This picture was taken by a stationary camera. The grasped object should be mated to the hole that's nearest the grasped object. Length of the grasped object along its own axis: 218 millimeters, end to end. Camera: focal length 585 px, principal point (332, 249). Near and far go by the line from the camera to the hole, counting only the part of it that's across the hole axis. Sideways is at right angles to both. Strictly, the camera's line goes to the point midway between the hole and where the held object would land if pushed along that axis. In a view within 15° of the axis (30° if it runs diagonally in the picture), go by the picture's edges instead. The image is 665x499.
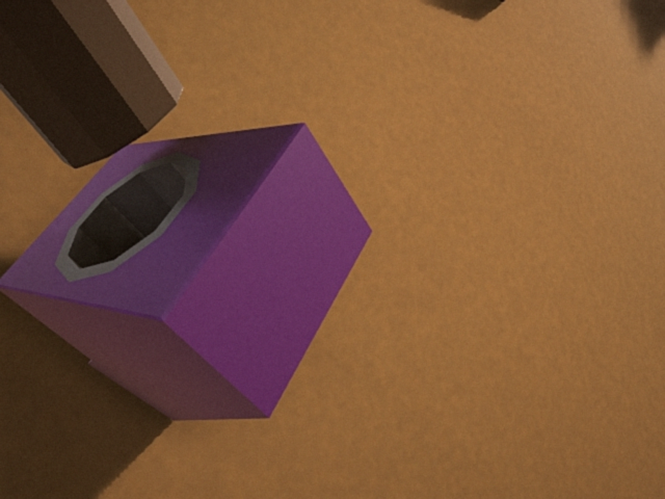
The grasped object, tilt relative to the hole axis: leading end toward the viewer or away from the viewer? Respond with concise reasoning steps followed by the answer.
If it were straight, the grasped object would be seen about 74° from end-on
It's seen about 77° from end-on
Its tail end leans 77 - 74 = 3° away from the viewer, so its leading end points toward the viewer
=> Toward
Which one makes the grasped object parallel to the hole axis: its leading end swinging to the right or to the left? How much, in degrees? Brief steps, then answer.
Leading end at (125, 126)
20 mm back along its center line: (72, 56)
If it were straight, that would be at (68, 60)
The difference has a component of 5.7 px to the right
At about 4.25 px/mm, that's 5.7 / 4.25 = 1.3 mm
Its tail end leans asin(1.3 / 20) = 4° that way, so its leading end points to the left
=> Right, 4°
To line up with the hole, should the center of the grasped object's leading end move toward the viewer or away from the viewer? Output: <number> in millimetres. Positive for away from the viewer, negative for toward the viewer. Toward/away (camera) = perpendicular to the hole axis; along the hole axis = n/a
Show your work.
Leading end at (125, 126), hole at (127, 212)
Gap along the axis ≈ 14.9 mm
Pushed straight in, it lands at (162, 169)
Its miss has a component of 11.3 px away from the viewer
Scale that way ≈ 1.45 px/mm
Offset = 11.3 / 1.45 = 7.8 mm
=> -7.8
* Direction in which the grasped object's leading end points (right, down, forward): [0.43, 0.71, 0.55]
